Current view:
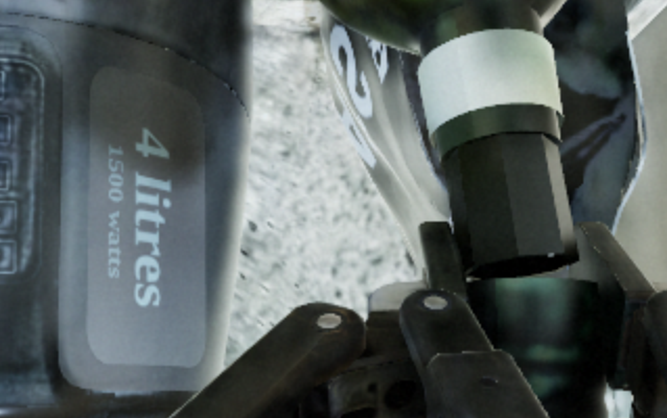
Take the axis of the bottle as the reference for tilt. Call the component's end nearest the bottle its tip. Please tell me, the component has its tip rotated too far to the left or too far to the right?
Too far to the right.
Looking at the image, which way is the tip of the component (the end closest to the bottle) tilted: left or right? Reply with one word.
right
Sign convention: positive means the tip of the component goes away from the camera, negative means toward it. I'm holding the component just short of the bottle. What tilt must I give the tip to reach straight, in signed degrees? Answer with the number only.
3
